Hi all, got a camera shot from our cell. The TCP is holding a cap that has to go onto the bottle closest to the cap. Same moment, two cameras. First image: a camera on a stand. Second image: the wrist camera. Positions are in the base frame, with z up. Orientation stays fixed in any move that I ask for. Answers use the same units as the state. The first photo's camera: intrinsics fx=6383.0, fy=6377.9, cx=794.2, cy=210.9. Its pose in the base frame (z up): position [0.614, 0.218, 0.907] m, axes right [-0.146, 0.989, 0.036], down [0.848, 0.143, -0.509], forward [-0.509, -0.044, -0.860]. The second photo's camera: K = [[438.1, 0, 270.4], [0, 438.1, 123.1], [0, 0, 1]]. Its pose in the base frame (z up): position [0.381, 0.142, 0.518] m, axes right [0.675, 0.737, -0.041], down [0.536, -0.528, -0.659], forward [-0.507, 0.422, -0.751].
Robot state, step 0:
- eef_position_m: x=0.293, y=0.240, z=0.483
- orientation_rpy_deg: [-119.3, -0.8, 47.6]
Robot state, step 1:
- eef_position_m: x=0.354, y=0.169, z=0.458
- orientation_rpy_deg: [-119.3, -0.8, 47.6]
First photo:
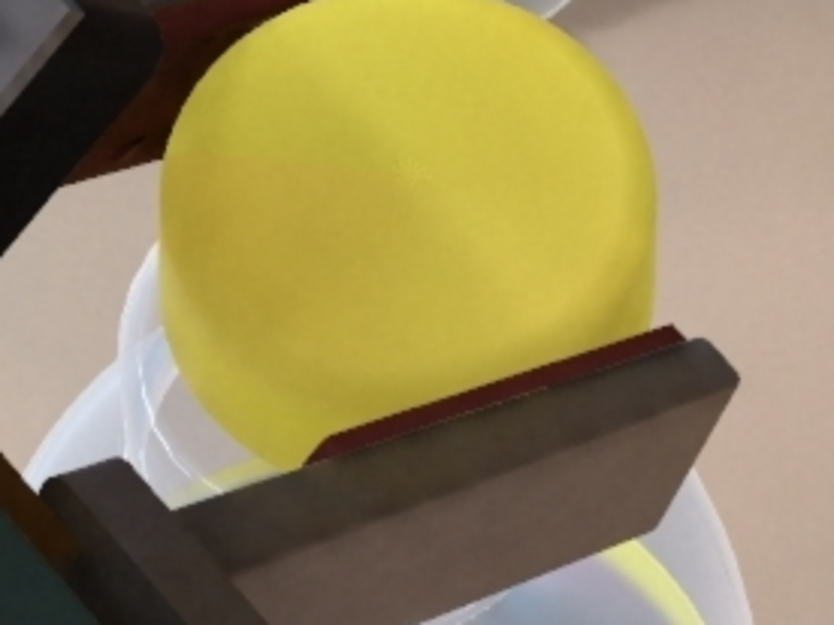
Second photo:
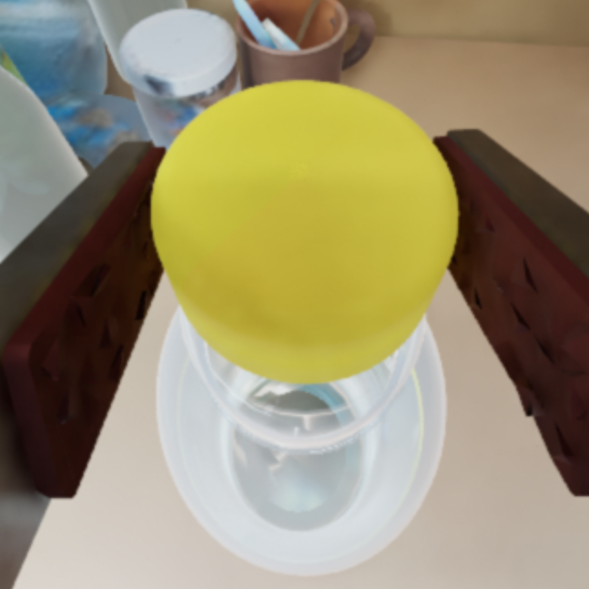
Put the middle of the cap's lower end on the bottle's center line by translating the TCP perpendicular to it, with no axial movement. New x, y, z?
x=0.359, y=0.165, z=0.458
